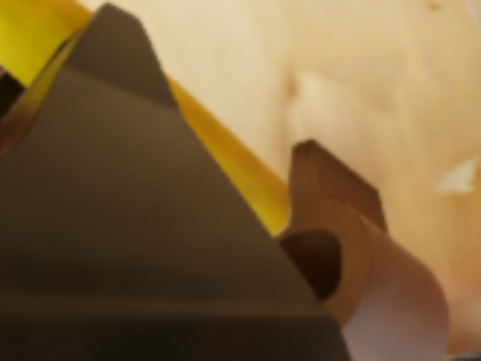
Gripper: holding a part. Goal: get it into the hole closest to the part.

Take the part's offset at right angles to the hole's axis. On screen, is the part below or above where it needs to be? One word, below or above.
above
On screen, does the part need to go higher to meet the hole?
No
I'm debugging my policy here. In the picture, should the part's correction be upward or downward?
Downward
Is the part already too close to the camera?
No
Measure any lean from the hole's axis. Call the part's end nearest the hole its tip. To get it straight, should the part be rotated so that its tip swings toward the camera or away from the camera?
Toward the camera
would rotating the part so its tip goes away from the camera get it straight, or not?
no
